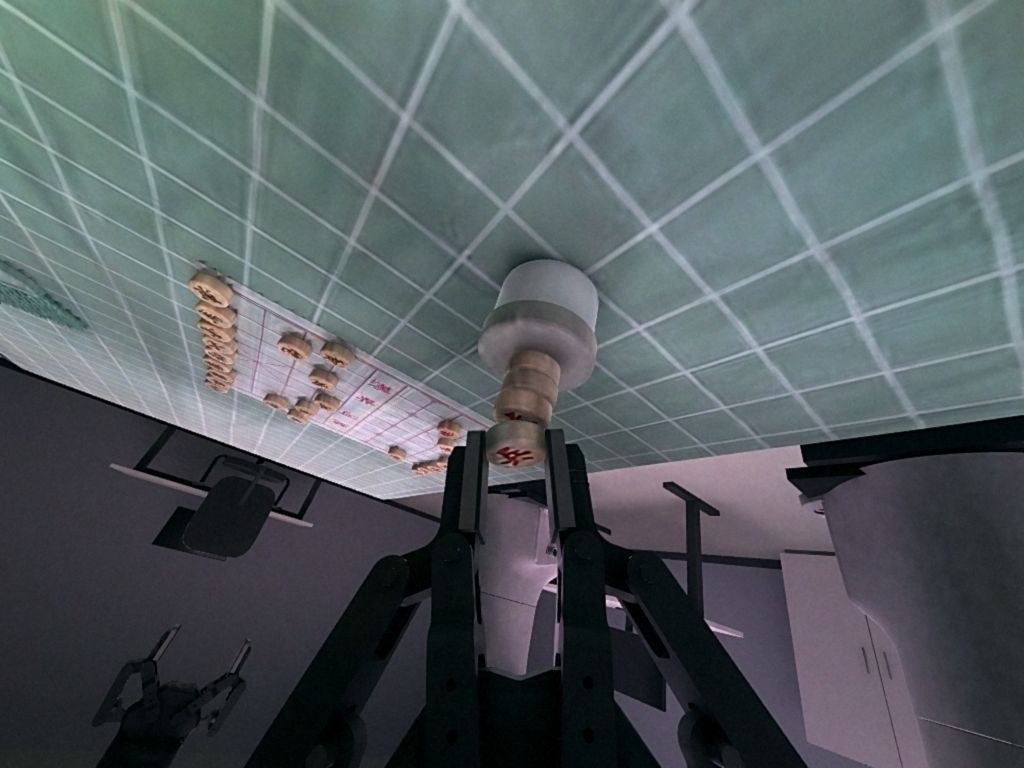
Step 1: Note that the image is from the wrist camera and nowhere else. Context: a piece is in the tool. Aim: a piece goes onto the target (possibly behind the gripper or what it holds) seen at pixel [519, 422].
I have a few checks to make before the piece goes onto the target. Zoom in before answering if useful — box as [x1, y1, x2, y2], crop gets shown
[460, 360, 580, 480]
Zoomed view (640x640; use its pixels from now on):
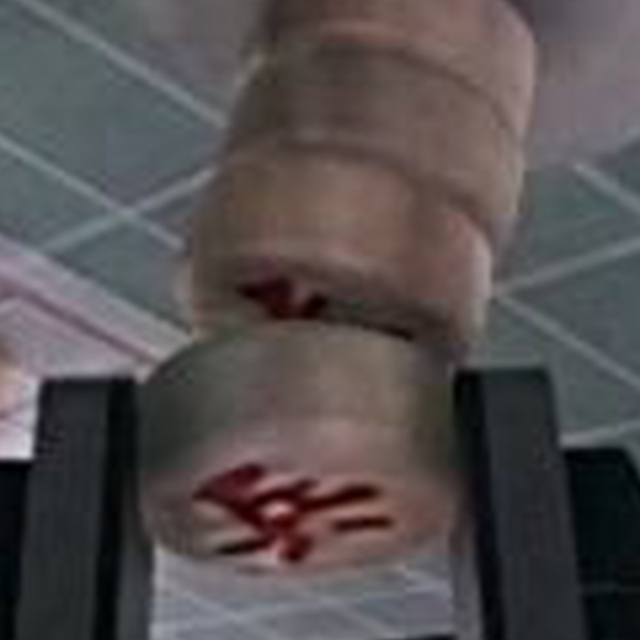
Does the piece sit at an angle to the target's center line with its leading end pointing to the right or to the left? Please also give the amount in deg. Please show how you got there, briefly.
Leading end at (296, 397)
10 mm back along its center line: (299, 517)
If it were straight, that would be at (265, 519)
The difference has a component of 31.7 px to the right
At about 13.52 px/mm, that's 31.7 / 13.52 = 2.3 mm
Its back end leans asin(2.3 / 10) = 13° that way, so its leading end points to the left
=> 13° left
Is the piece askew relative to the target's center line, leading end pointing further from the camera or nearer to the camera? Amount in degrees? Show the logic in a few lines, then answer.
If it were straight, the piece would be seen about 67° from end-on
It's seen about 61° from end-on
Its back end leans 67 - 61 = 6° nearer to the camera, so its leading end points further from the camera
=> 6° further
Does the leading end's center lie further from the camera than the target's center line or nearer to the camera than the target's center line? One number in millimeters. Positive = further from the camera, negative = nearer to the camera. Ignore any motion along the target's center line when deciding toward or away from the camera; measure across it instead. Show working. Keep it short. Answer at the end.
Leading end at (296, 397), target at (318, 333)
Gap along the axis ≈ 6.8 mm
Pushed straight on, it lands at (315, 319)
Its miss has a component of 13.0 px nearer to the camera
Scale that way ≈ 5.34 px/mm
Offset = 13.0 / 5.34 = 2.4 mm
=> -2.4
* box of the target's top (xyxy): [170, 255, 471, 403]
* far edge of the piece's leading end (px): (282, 471)
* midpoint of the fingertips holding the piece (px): (299, 508)
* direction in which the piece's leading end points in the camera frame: [-0.01, -0.80, 0.60]
